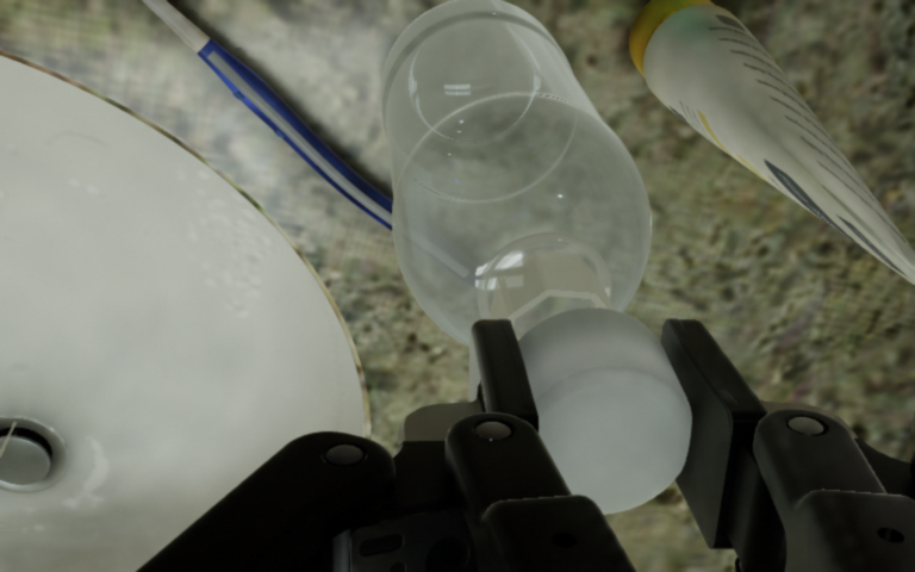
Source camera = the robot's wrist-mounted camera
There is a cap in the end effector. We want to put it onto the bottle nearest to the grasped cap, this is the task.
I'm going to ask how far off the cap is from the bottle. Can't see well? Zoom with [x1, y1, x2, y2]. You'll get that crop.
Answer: [380, 200, 700, 520]
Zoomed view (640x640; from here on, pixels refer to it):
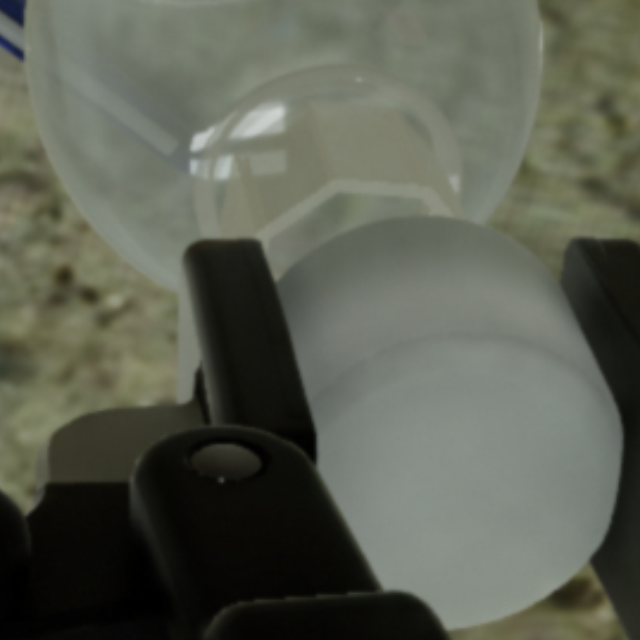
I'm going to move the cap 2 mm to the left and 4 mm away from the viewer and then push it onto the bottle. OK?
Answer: No. Tilt the cap's tail end 4° away from the viewer, pivoting on its leading end. Then make that move, and guide it straight on.
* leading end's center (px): (408, 365)
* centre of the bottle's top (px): (360, 283)
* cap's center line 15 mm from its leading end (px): (442, 464)
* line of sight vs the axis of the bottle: 34°
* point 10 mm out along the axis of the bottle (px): (379, 342)
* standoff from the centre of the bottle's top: 21 mm
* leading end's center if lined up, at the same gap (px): (401, 411)
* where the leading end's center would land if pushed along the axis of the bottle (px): (365, 240)
